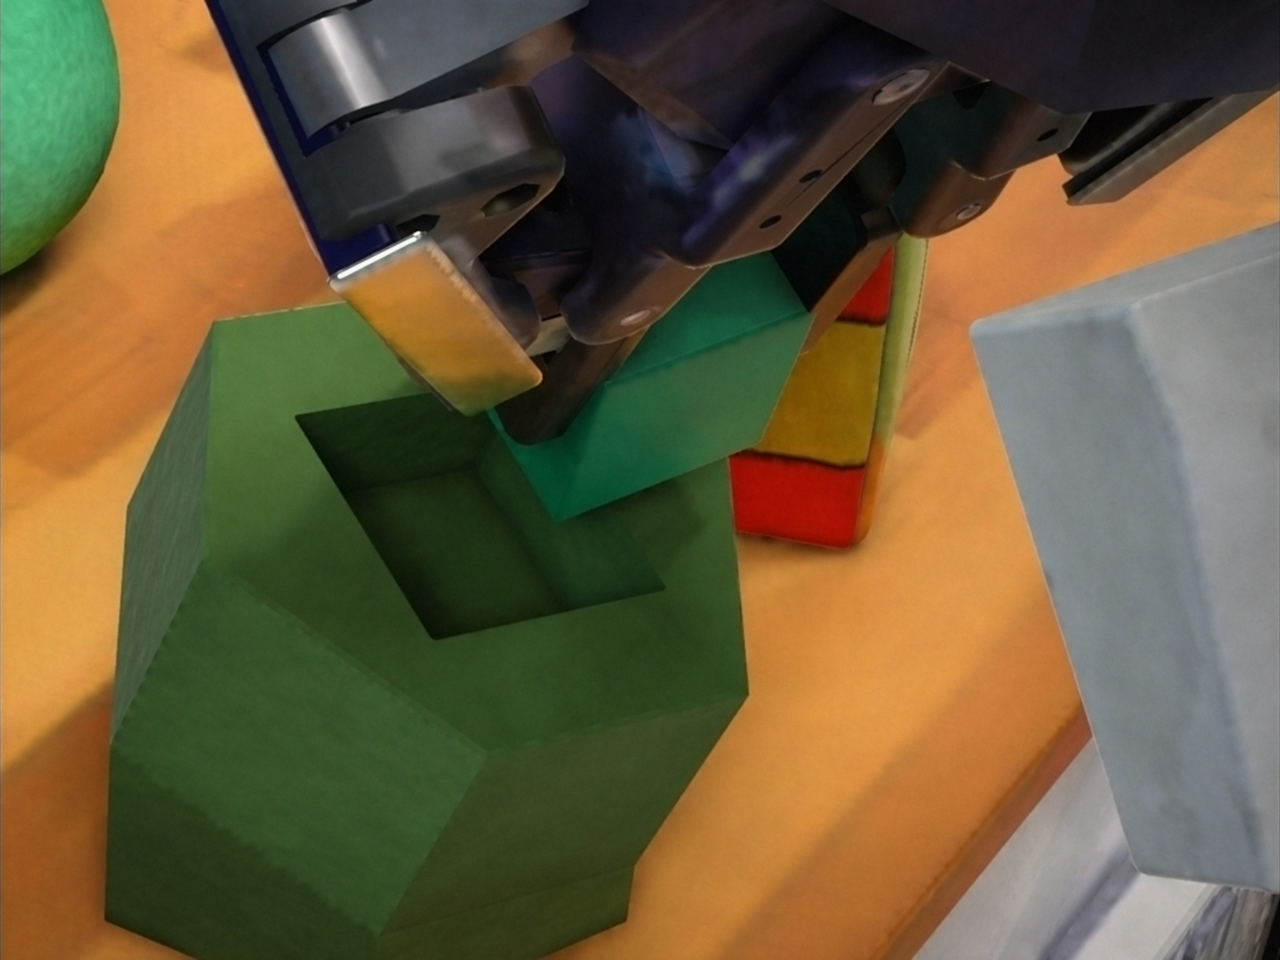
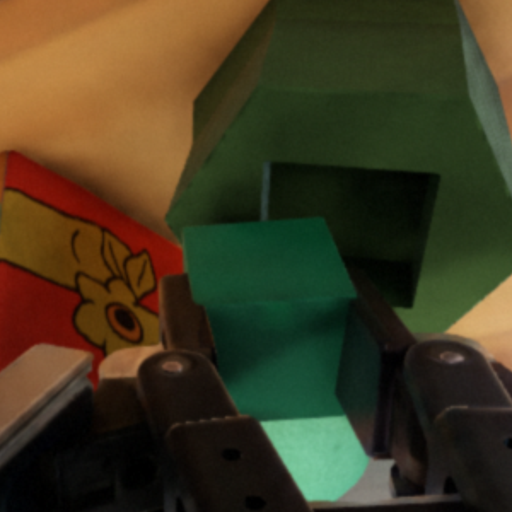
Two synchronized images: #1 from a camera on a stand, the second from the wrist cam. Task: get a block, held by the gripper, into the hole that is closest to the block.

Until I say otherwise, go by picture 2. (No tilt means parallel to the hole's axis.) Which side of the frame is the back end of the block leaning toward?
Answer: Right

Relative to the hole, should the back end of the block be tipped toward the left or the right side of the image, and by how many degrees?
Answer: Toward the left side, 15.3 degrees

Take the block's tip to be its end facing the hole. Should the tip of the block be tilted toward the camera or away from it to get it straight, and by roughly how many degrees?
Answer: Toward the camera, 5.3°

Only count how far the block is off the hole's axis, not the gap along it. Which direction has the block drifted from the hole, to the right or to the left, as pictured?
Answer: It has drifted to the left.

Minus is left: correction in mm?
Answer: 17.4 mm

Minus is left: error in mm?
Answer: -17.4 mm

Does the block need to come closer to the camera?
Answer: Yes.

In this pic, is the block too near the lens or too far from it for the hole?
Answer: Too far

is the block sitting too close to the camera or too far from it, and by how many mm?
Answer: too far from the camera, 7.8 mm
